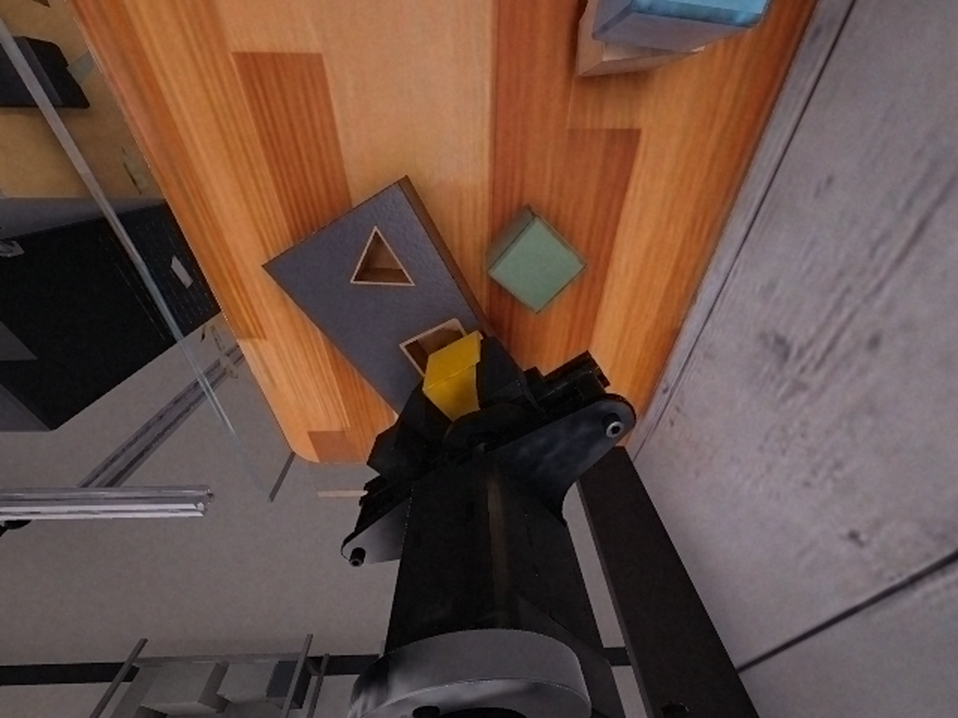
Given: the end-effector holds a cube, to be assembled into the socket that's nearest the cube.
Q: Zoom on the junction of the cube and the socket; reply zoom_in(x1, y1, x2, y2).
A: zoom_in(370, 230, 560, 420)
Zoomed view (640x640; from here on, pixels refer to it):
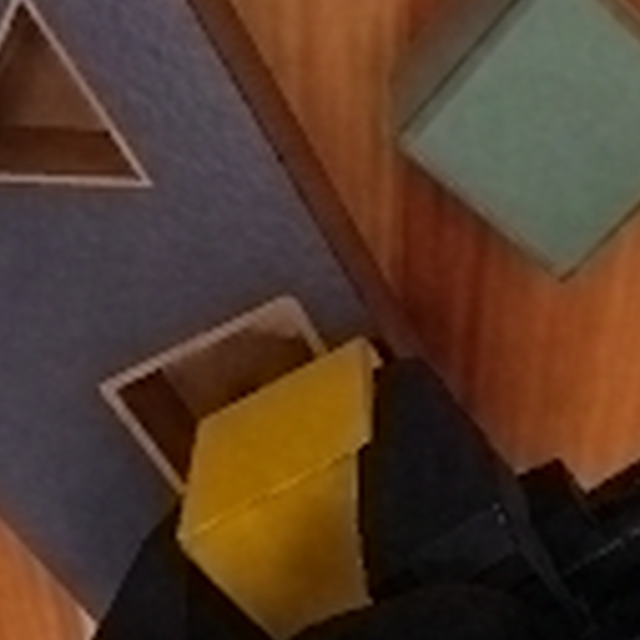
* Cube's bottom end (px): [327, 450]
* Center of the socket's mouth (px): [248, 424]
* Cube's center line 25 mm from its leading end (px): [330, 551]
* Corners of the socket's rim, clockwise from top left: [112, 390], [286, 308], [379, 456], [216, 525]
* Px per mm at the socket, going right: 6.8
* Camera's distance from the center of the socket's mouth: 16.3 cm
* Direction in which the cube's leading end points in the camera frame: [-0.05, -0.50, 0.87]
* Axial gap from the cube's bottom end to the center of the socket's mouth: 4 mm
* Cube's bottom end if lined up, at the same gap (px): [247, 439]
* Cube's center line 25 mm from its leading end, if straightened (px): [326, 564]

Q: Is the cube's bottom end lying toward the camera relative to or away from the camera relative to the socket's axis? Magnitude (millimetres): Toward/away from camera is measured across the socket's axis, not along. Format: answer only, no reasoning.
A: Away, 1 mm

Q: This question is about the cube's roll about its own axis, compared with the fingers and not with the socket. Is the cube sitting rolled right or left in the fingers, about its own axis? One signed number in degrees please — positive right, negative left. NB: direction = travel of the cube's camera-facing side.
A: 7.0

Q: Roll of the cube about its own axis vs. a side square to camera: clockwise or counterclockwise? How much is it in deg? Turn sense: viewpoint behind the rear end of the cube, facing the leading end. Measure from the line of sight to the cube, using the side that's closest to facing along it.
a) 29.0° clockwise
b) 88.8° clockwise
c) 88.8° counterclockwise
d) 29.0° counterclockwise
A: d

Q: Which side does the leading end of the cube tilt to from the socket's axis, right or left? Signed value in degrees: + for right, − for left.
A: -0.7

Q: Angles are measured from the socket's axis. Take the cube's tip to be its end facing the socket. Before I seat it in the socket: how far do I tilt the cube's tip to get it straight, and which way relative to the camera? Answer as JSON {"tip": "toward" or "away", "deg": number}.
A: {"tip": "toward", "deg": 5.0}

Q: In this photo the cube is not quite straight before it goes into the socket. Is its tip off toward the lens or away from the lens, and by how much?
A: Away from the lens, 5.0°
